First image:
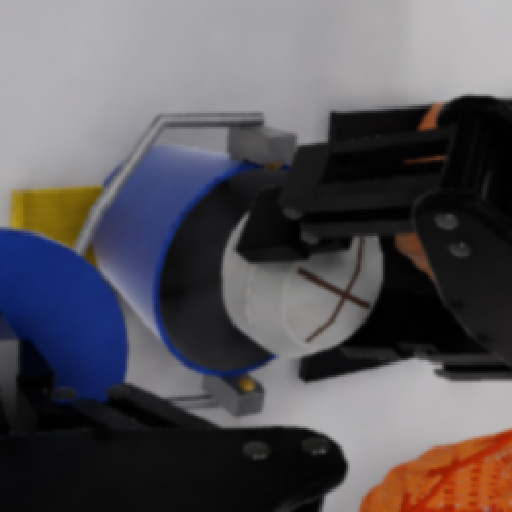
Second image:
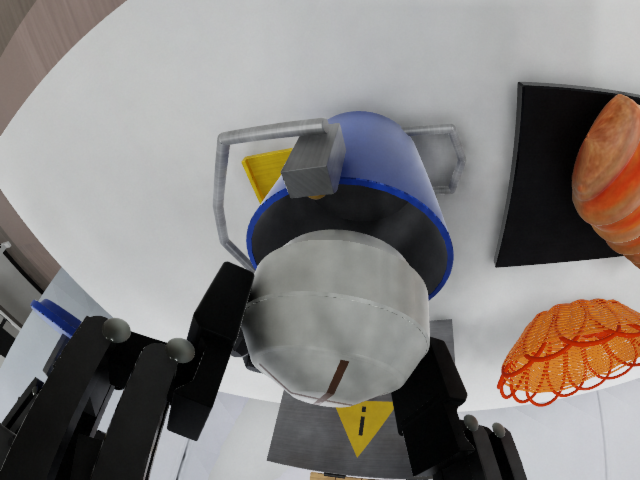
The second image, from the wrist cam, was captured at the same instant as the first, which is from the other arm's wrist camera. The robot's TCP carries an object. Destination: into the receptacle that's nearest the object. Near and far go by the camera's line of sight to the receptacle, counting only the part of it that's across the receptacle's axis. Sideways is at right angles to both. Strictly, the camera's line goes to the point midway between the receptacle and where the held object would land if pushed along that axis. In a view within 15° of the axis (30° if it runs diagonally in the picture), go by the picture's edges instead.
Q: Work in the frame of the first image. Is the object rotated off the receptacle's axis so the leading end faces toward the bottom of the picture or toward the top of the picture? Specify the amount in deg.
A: Up, 1 degree
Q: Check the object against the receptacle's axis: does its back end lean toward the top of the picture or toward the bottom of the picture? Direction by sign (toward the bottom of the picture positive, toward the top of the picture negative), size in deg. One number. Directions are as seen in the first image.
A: 1
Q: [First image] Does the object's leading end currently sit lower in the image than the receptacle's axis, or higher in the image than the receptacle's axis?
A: Higher
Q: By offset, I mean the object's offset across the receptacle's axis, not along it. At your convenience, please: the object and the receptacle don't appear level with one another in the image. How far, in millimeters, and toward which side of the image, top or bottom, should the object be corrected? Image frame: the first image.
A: Toward the bottom, 7.4 mm
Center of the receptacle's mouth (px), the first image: (251, 272)
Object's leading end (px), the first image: (275, 255)
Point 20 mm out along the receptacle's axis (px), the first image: (288, 293)
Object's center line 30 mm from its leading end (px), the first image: (336, 290)
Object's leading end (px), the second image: (343, 276)
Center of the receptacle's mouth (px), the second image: (347, 267)
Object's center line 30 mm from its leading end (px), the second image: (325, 382)
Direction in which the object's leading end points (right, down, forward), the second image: [0.17, -0.72, 0.67]
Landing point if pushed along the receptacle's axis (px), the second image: (347, 250)
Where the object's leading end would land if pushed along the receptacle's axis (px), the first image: (257, 246)
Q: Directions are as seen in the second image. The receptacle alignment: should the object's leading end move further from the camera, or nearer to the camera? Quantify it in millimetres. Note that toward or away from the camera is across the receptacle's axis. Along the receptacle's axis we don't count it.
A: Further, 7.7 mm
